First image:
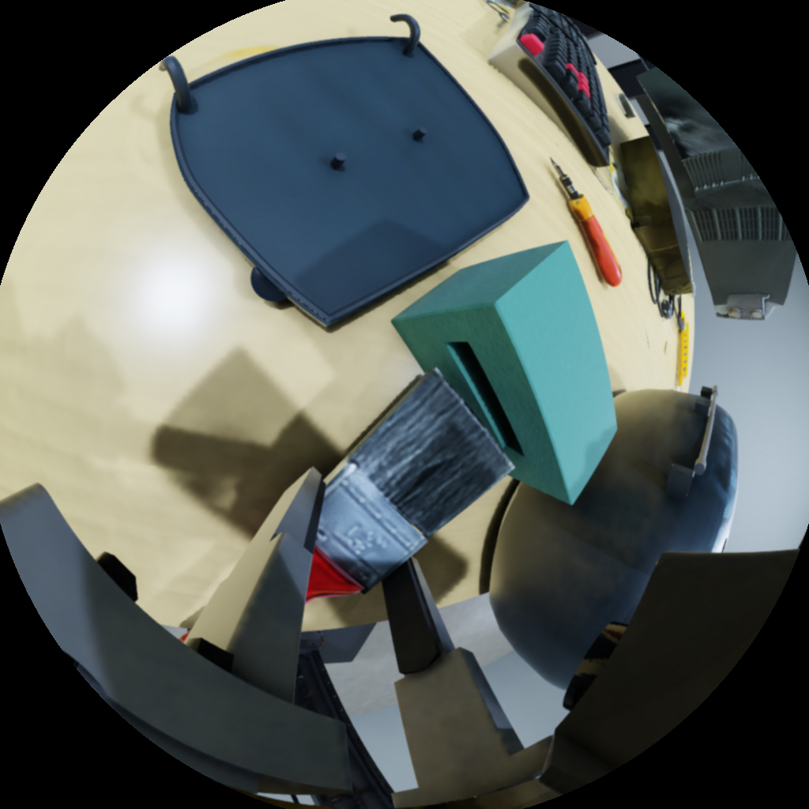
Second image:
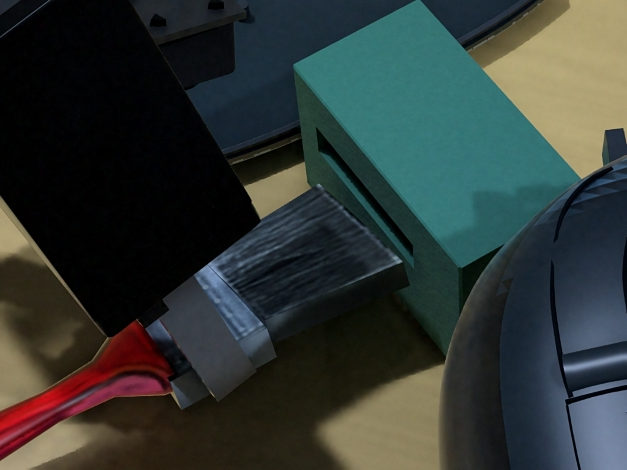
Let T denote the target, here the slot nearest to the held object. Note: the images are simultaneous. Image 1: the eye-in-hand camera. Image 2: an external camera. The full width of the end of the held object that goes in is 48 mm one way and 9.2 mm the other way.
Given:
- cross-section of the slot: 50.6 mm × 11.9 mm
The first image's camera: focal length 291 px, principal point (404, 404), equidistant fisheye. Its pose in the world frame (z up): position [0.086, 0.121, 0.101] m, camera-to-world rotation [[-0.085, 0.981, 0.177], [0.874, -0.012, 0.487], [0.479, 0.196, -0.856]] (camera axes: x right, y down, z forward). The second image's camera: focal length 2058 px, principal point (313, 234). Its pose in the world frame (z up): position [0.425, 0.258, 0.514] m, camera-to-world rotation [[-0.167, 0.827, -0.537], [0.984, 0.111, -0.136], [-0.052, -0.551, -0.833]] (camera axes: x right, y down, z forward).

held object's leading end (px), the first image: (474, 420)
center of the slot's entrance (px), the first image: (489, 404)
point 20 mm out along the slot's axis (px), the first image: (450, 446)
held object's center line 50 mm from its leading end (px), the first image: (371, 520)
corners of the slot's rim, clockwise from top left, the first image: (443, 341), (468, 341), (525, 457), (503, 448)
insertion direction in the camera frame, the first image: [0.71, -0.66, 0.25]
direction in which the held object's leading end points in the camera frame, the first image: [0.72, -0.66, 0.23]
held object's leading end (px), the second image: (364, 232)
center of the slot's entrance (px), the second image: (364, 196)
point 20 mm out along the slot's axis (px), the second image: (304, 229)
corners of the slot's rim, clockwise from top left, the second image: (315, 125), (412, 244), (414, 269), (318, 150)
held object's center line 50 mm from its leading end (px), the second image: (213, 317)
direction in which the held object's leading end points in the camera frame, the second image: [0.85, -0.48, 0.24]
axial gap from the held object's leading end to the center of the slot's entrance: 4.1 mm
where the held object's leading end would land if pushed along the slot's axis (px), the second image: (376, 225)
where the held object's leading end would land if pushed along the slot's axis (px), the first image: (481, 412)
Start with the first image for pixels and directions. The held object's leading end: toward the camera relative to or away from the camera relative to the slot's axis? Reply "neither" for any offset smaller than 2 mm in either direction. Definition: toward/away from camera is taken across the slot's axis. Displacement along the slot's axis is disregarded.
away
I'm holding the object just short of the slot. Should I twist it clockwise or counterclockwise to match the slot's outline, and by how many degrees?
Clockwise, 18 degrees.
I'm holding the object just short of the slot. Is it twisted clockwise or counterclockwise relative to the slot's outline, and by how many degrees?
Counterclockwise, 18 degrees.
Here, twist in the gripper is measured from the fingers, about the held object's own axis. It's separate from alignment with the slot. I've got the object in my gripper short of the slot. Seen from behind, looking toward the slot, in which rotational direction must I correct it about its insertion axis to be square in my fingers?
Clockwise
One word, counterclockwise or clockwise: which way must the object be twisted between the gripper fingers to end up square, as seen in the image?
clockwise
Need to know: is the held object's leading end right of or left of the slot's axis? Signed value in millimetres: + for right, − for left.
-0.3
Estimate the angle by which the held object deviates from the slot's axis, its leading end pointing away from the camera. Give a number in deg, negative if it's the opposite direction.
-1
